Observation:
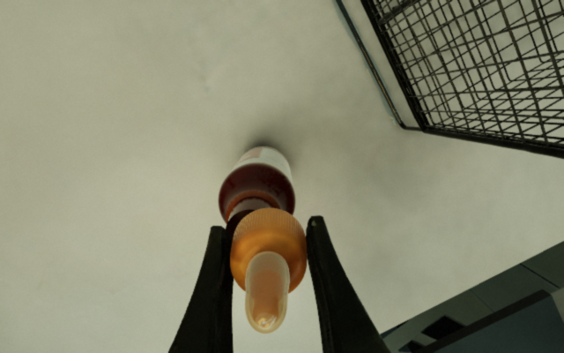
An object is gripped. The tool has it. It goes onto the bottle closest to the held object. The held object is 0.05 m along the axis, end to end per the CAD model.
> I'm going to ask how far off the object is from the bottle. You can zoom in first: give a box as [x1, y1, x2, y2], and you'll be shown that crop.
[140, 143, 350, 353]
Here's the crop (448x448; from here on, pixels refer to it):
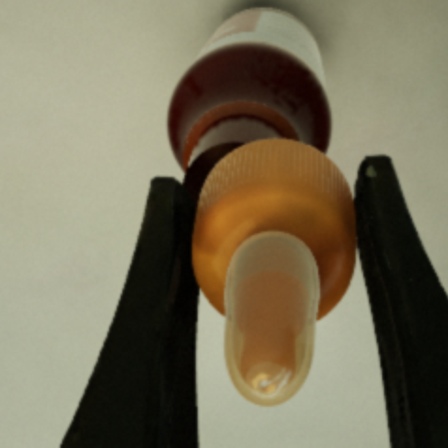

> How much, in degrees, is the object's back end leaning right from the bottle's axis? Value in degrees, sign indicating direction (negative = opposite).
0

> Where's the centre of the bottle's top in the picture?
[236, 194]

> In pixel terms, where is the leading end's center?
[276, 210]

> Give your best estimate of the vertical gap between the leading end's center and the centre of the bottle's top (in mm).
6.9 mm

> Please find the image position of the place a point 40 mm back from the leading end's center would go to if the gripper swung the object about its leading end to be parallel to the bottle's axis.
[268, 333]

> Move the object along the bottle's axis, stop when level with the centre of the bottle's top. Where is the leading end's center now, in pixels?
[277, 196]
